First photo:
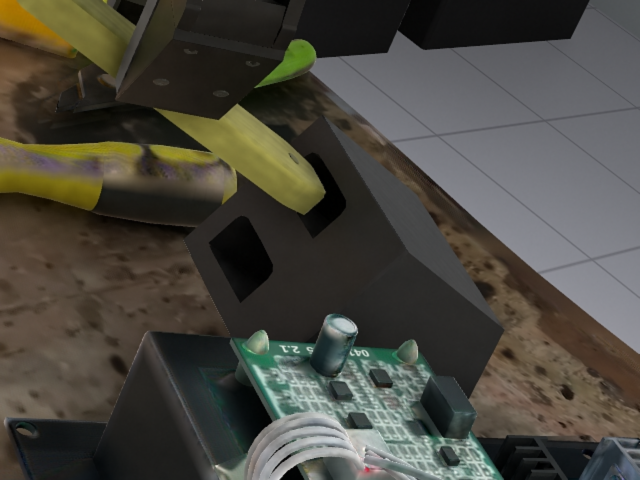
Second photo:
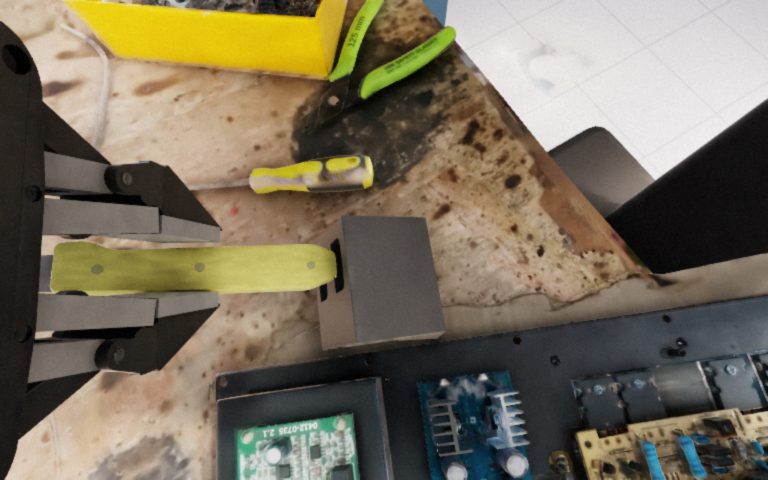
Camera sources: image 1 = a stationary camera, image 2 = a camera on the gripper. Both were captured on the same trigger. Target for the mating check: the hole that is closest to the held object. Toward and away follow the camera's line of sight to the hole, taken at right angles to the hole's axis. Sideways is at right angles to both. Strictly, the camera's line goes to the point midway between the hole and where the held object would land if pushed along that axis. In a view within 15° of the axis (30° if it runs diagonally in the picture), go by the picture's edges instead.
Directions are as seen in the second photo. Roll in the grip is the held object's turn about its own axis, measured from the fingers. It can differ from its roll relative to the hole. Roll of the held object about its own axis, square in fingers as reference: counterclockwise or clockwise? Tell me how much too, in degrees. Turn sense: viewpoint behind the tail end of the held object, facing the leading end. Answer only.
13 degrees counterclockwise

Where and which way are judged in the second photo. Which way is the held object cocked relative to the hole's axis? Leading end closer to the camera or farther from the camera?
closer

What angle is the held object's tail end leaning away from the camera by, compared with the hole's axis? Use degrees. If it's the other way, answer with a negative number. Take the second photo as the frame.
+2

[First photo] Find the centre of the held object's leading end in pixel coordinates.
[310, 191]

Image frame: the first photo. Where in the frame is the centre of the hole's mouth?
[313, 192]

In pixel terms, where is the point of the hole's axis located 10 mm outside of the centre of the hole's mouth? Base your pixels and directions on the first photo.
[291, 175]

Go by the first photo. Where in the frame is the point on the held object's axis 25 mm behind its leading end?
[251, 147]

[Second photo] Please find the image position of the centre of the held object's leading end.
[334, 265]

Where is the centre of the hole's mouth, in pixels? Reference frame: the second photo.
[337, 265]

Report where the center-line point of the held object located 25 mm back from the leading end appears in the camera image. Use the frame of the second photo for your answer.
[283, 267]

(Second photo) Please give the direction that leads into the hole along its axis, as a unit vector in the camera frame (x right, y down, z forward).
[0.89, -0.01, 0.45]

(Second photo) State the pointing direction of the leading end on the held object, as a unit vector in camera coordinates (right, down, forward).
[0.91, 0.00, 0.42]

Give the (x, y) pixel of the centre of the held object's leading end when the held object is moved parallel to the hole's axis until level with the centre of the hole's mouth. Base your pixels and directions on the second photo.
[337, 265]

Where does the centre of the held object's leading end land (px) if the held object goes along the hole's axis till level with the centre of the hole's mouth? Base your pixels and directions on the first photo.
[313, 193]

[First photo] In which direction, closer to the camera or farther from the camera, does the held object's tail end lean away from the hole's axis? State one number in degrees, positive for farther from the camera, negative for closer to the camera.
+1
